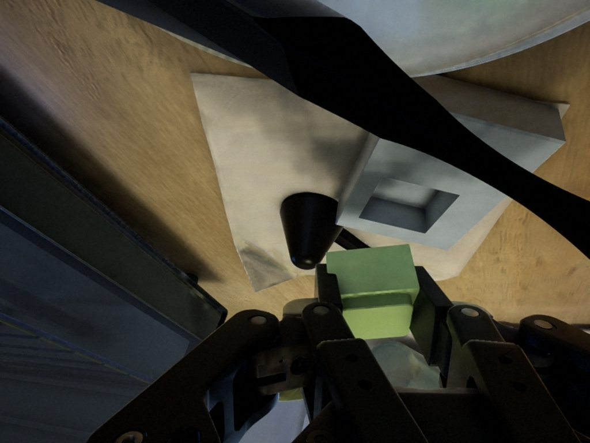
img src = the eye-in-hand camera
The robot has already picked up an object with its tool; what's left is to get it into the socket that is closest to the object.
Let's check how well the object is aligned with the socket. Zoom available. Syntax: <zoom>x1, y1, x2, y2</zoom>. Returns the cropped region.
<zoom>230, 100, 470, 340</zoom>
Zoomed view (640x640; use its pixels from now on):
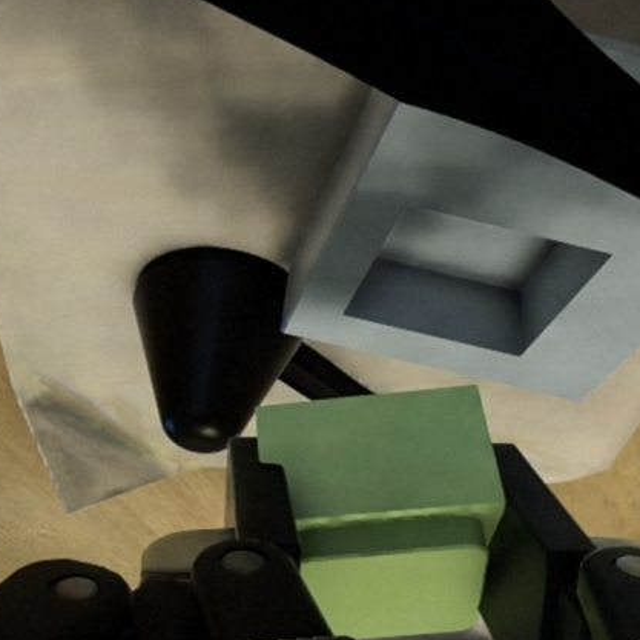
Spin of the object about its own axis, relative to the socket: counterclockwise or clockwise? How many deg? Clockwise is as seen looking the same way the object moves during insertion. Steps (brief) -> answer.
Across its leading end, its midline runs from (263, 464) to (470, 445)
Matched to the socket, that would run from (266, 446) to (463, 463)
So it's rolled about 18° counterclockwise
Answer: 18 degrees counterclockwise
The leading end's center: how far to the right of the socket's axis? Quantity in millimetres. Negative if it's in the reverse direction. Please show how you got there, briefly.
Leading end at (366, 454), socket at (467, 286)
Gap along the axis ≈ 32.2 mm
Pushed straight in, it lands at (380, 284)
Its miss has a component of 87.6 px left
Scale that way ≈ 6.09 px/mm
Offset = 87.6 / 6.09 = 14.4 mm
Answer: -14.4
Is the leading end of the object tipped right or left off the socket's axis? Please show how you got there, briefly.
Leading end at (366, 454)
20 mm back along its center line: (384, 573)
If it were straight, that would be at (355, 579)
The difference has a component of 28.6 px right
At about 7.08 px/mm, that's 28.6 / 7.08 = 4.0 mm
Its back end leans asin(4.0 / 20) = 12° that way, so its leading end points left
Answer: Left
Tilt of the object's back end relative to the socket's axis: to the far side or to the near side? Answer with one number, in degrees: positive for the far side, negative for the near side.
-6
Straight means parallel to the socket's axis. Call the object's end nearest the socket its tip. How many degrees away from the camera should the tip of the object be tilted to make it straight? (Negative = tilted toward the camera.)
-6°
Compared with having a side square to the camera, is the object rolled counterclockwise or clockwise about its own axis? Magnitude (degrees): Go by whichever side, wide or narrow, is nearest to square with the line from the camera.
4 degrees clockwise
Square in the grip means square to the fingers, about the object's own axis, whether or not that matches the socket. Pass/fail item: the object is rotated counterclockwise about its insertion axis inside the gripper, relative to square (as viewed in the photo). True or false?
True
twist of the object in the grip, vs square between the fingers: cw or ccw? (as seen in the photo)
ccw
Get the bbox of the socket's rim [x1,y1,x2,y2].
[342, 204, 613, 357]
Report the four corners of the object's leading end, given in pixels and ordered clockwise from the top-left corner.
(254, 405), (477, 383), (464, 498), (271, 515)
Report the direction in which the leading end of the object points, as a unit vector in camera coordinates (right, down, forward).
[-0.02, -0.77, 0.64]
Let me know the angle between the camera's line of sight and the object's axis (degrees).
58
